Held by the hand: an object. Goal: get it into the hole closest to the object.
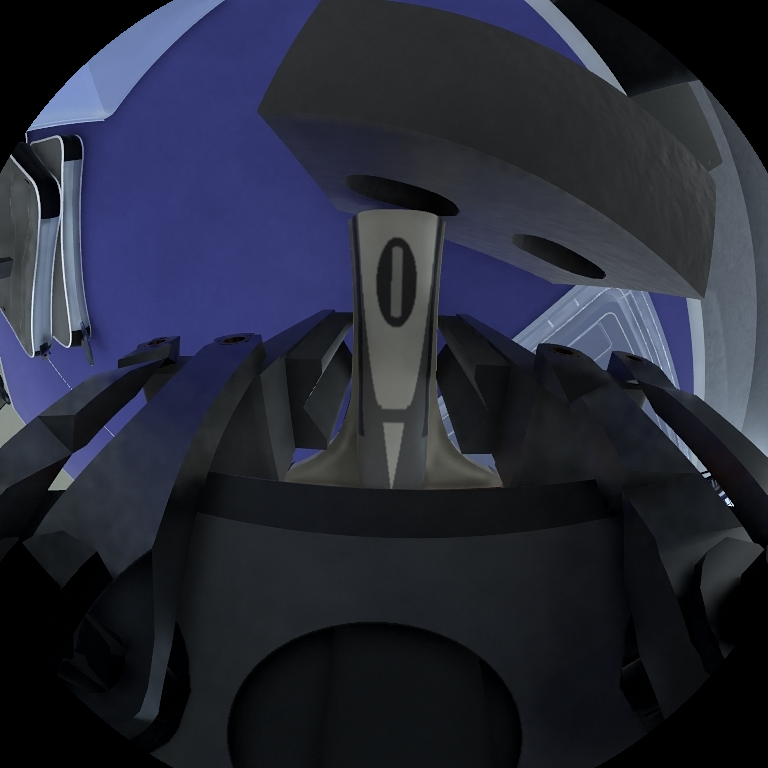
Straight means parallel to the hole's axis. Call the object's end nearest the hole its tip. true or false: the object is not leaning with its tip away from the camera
false

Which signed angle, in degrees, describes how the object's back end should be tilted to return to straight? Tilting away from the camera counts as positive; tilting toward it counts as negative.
+11°

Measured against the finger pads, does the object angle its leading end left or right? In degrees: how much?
Left, 1°

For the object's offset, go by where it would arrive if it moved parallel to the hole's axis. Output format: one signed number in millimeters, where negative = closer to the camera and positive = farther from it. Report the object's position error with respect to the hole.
13.2

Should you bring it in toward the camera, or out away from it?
In toward the camera

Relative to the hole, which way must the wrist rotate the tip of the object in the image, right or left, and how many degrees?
Right, 14 degrees

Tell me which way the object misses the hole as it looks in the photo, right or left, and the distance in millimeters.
Right, 1.2 millimeters

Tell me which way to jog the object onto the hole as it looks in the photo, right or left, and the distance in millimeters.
Left, 1.2 millimeters

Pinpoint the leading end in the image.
(396, 221)

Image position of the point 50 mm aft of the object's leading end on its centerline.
(394, 355)

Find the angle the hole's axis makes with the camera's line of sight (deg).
73°

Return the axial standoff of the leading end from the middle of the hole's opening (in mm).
6.1 mm

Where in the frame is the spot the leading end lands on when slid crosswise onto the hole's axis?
(395, 212)
